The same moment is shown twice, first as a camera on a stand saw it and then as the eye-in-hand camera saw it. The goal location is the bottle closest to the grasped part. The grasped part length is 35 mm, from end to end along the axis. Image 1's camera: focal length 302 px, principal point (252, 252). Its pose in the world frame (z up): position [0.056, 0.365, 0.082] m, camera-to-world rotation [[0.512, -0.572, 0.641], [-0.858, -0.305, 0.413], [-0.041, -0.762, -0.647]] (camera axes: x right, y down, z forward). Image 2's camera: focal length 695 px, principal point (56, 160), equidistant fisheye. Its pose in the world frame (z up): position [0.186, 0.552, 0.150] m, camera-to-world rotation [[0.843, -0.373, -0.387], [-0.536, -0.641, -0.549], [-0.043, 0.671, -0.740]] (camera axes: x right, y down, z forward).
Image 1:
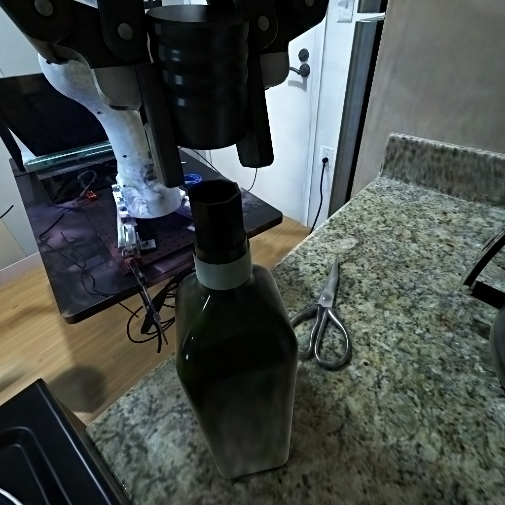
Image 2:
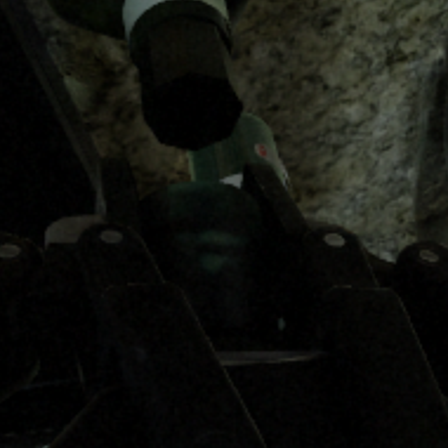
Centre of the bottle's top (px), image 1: (213, 191)
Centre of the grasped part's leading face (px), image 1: (206, 130)
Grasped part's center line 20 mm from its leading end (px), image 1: (201, 70)
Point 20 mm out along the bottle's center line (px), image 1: (207, 148)
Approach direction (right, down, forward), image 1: [0.04, 0.76, 0.65]
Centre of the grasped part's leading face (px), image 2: (193, 222)
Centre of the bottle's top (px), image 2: (193, 113)
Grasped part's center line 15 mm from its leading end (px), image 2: (200, 280)
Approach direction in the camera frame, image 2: [0.04, -0.67, 0.74]
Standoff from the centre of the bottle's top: 30.2 mm
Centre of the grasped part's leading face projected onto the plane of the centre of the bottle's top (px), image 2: (181, 136)
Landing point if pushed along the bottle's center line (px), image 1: (215, 199)

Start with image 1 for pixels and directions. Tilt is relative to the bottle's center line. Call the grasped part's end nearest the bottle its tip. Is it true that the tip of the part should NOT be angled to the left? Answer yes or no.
yes

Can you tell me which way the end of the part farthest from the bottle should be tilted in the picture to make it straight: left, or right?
Left

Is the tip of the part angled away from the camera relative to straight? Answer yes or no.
yes

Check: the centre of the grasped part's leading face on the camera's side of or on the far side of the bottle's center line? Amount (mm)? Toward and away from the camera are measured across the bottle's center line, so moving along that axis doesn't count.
7.9 mm to the camera's side

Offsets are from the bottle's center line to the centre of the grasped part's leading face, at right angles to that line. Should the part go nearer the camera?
No
